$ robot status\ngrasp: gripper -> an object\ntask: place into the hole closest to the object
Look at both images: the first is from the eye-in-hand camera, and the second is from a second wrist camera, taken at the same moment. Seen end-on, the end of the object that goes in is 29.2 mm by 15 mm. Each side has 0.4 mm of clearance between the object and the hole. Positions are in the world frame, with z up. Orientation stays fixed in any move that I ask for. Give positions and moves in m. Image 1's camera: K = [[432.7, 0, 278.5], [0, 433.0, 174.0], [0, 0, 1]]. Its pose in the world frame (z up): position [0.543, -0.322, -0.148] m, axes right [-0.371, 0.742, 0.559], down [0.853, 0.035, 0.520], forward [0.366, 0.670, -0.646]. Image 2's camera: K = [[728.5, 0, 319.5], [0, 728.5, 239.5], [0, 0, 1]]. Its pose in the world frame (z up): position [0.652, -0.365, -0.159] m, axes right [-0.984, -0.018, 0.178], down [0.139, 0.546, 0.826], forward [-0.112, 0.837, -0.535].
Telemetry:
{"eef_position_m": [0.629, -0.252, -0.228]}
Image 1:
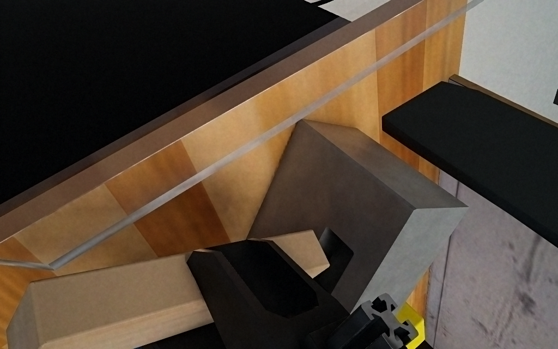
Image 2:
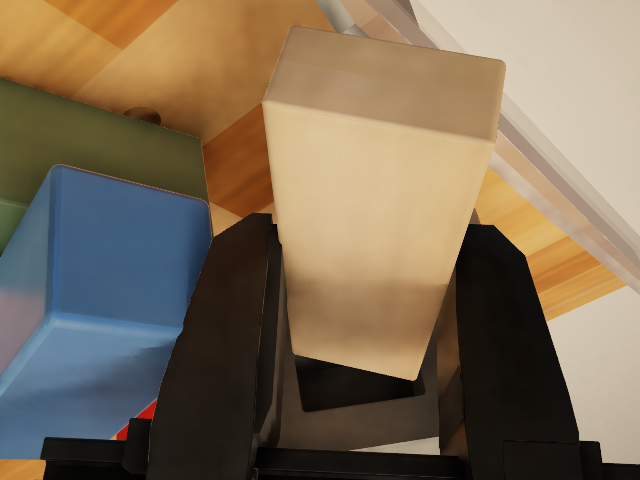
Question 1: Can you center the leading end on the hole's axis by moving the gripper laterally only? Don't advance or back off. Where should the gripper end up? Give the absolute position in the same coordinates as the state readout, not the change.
[0.629, -0.252, -0.224]

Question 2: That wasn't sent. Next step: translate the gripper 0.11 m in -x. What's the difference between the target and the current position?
[-0.110, 0.000, 0.000]
